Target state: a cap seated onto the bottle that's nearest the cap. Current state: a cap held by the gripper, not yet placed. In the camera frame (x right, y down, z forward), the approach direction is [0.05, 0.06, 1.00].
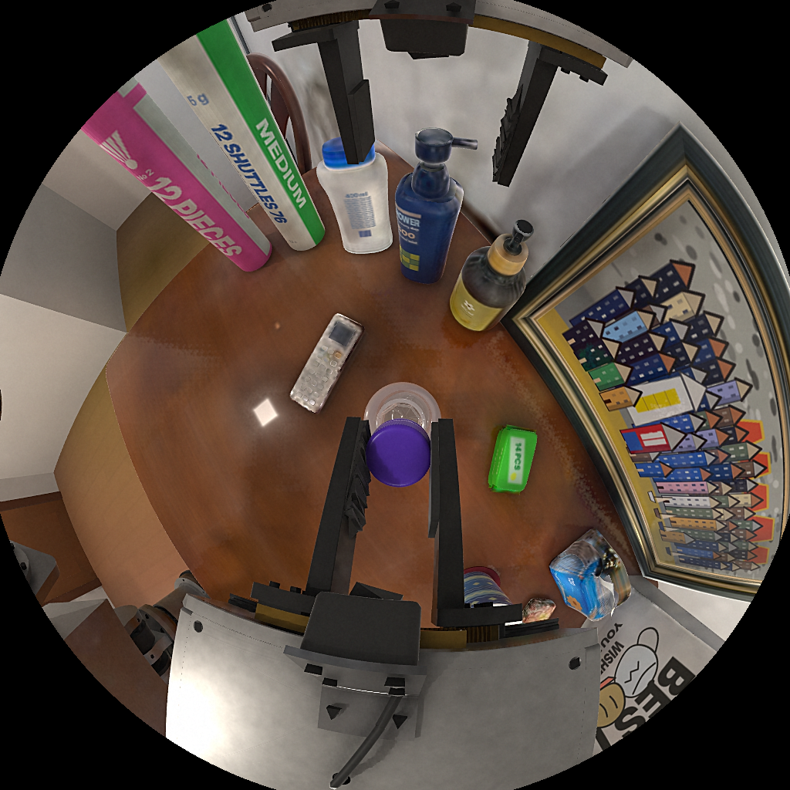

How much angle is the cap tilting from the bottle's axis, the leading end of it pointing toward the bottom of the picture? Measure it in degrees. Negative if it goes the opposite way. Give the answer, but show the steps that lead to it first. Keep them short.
Leading end at (400, 447)
10 mm back along its center line: (399, 453)
If it were straight, that would be at (400, 450)
The difference has a component of 3.3 px toward the bottom of the picture
At about 2.14 px/mm, that's 3.3 / 2.14 = 1.5 mm
Its back end leans asin(1.5 / 10) = 9° that way, so its leading end points toward the top of the picture
Answer: -9
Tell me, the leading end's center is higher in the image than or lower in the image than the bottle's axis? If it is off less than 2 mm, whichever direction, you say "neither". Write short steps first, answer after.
Leading end at (400, 447), bottle at (399, 424)
Gap along the axis ≈ 18.0 mm
Pushed straight on, it lands at (401, 443)
Its miss has a component of 18.3 px toward the bottom of the picture
Scale that way ≈ 1.79 px/mm
Offset = 18.3 / 1.79 = 10.2 mm
Answer: lower
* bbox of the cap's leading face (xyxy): [370, 417, 430, 475]
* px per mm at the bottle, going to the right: 1.8
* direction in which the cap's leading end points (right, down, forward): [0.09, -0.10, 0.99]
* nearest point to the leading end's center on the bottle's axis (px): (398, 426)
